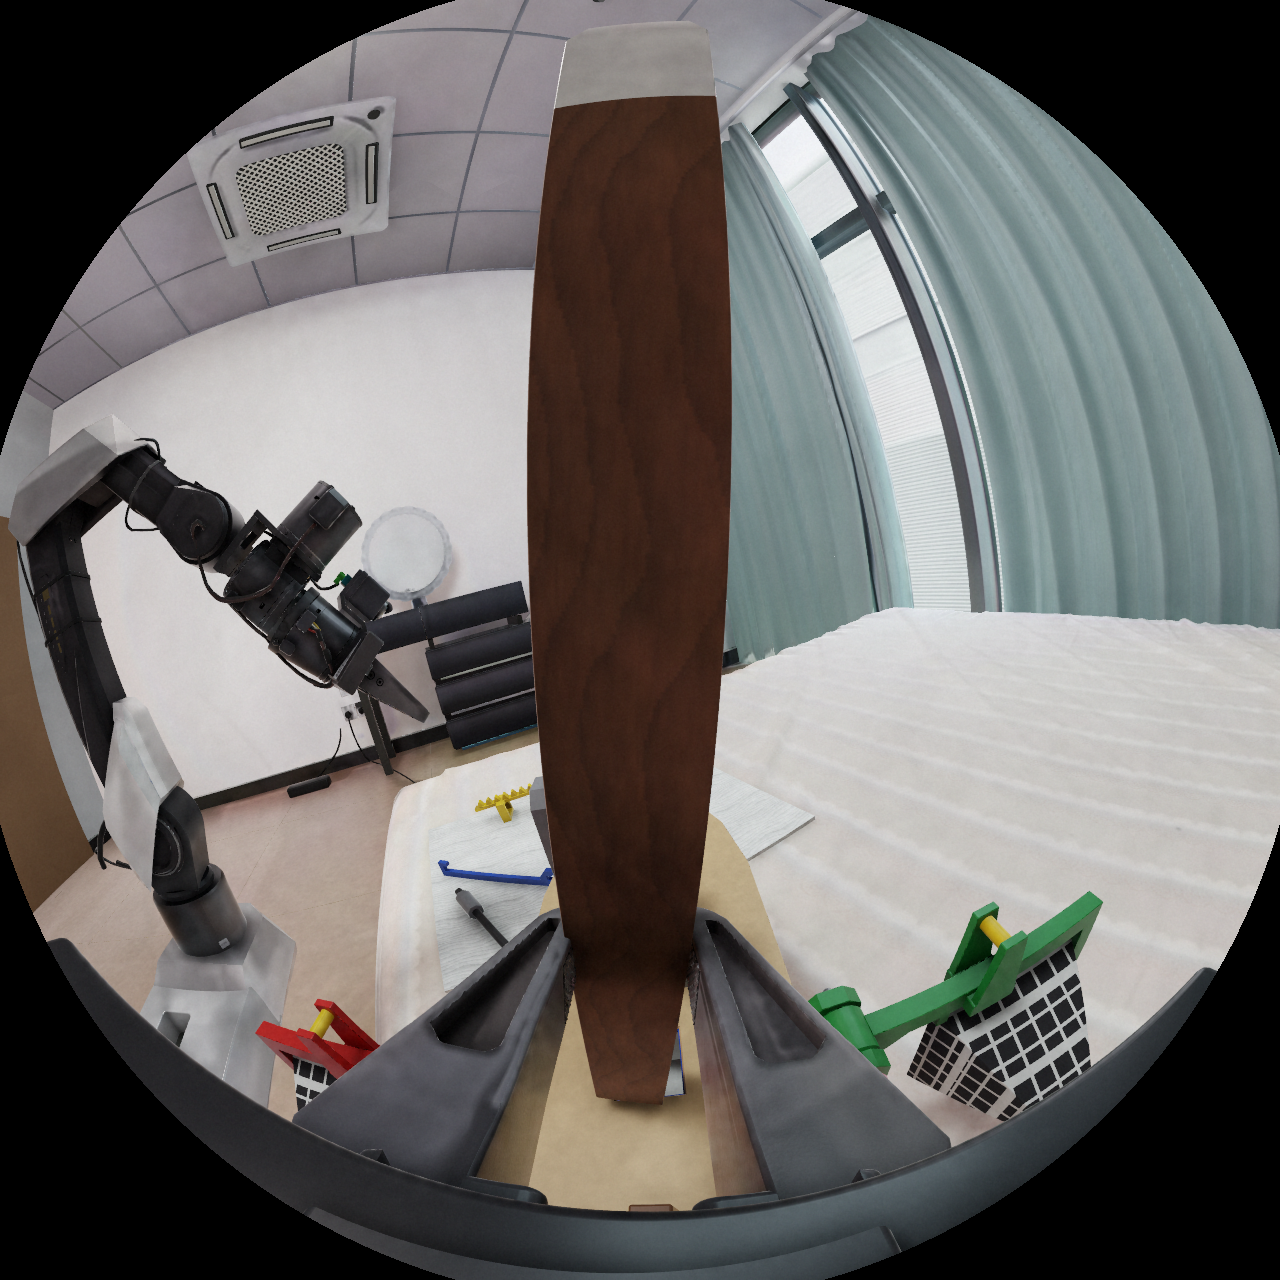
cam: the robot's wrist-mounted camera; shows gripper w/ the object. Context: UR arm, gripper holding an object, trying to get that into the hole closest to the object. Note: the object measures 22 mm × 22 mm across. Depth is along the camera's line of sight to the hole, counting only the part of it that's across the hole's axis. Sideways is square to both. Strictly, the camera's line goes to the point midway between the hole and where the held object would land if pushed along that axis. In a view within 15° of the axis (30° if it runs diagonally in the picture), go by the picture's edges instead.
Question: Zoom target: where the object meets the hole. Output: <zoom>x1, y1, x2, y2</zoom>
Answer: <zoom>540, 960, 780, 1200</zoom>
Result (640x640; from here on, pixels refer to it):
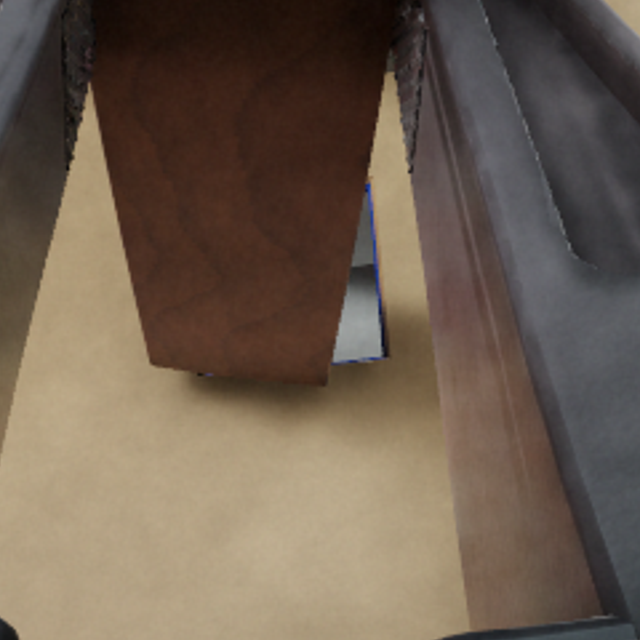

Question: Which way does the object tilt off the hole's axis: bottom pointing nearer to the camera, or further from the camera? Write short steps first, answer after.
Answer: Bottom at [249, 310]
50 mm back along its center line: [250, 165]
If it were straight, that would be at [142, 123]
The difference has a component of 71.3 px nearer to the camera
At about 7.23 px/mm, that's 71.3 / 7.23 = 9.9 mm
Its tail end leans asin(9.9 / 50) = 11° that way, so its bottom points further from the camera
Answer: Further

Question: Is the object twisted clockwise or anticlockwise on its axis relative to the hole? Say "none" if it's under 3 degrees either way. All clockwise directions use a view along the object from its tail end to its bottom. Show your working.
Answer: Across its bottom, its midline runs from [167, 300] to [332, 318]
Matched to the hole, that would run from [166, 309] to [333, 308]
So it's rolled about 8° clockwise
Answer: Clockwise

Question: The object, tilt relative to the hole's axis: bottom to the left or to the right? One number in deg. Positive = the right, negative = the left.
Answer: -9

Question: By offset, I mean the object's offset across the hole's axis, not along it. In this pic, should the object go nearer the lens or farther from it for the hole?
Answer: Farther
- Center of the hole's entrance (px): [290, 274]
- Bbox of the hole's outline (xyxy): [199, 177, 388, 374]
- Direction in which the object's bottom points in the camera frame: [-0.01, 0.96, 0.29]
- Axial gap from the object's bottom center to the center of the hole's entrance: 4.3 mm
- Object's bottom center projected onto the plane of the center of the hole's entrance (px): [257, 322]
